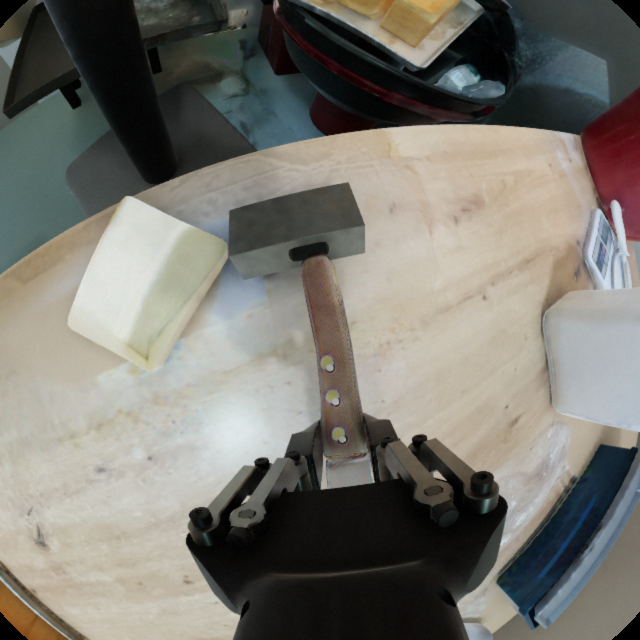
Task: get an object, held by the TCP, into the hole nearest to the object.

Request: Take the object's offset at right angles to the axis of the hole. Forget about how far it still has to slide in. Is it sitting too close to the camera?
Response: No
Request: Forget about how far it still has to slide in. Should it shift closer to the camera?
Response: Yes
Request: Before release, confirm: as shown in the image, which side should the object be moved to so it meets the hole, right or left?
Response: Left
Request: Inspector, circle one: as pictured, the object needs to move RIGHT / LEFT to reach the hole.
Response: Left
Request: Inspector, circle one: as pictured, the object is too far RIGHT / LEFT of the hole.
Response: Right
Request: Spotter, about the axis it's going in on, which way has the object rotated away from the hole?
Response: Counterclockwise
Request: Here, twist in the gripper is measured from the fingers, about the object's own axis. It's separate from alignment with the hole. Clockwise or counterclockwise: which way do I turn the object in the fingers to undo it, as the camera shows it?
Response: clockwise
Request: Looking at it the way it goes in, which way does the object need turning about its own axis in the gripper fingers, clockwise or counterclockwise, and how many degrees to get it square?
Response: 11° clockwise
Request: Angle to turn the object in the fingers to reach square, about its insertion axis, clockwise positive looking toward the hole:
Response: +11°
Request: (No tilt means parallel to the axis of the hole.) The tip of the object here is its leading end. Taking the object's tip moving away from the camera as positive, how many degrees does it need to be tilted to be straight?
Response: 14°
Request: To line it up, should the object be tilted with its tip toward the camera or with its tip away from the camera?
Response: Tilt it 14° with its tip away from the camera.
